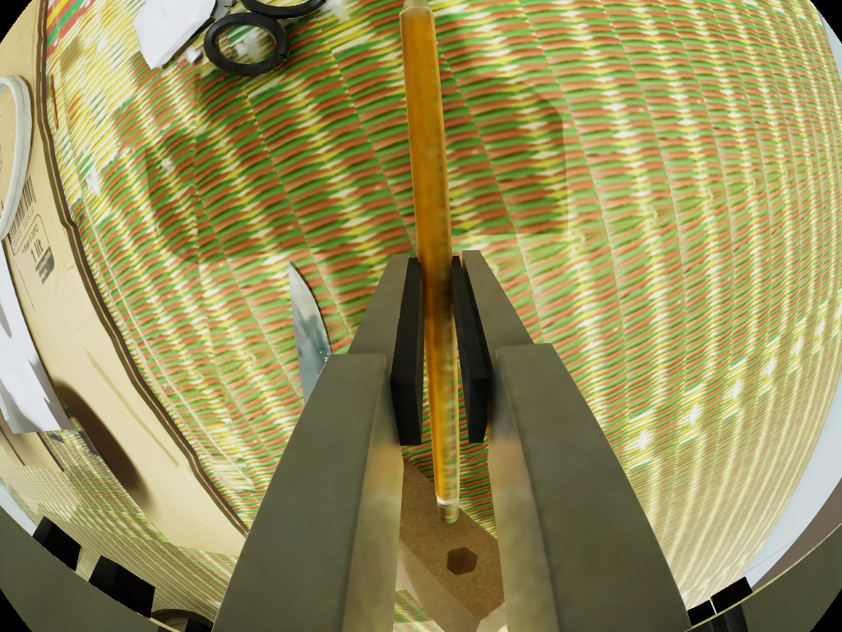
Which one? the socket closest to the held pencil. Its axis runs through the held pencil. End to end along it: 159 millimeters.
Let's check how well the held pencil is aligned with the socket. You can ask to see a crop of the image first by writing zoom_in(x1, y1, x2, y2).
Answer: zoom_in(360, 480, 500, 620)
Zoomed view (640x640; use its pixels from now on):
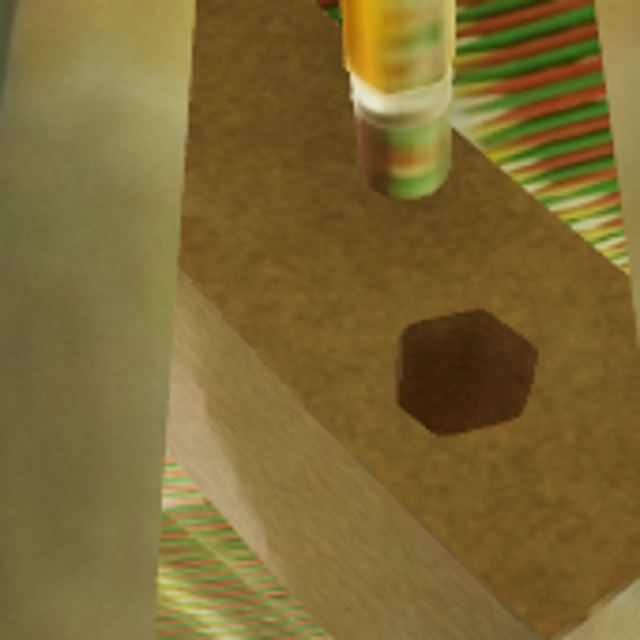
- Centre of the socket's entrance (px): [461, 371]
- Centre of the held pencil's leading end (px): [405, 172]
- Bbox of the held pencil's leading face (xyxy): [360, 139, 450, 207]
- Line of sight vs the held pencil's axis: 38°
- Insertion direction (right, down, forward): [0.02, 0.94, 0.35]
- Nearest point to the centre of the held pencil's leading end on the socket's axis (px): [481, 225]
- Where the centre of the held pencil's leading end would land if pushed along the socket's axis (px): [395, 322]
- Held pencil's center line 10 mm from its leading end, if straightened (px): [410, 93]
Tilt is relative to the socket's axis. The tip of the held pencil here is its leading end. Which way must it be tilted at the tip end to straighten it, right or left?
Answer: left
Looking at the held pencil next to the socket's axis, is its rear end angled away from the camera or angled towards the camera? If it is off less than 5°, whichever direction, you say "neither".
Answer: neither
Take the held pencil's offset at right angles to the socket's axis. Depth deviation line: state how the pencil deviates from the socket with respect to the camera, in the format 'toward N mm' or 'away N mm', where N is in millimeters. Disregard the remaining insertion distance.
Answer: away 4.6 mm
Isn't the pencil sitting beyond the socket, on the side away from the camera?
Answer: Yes
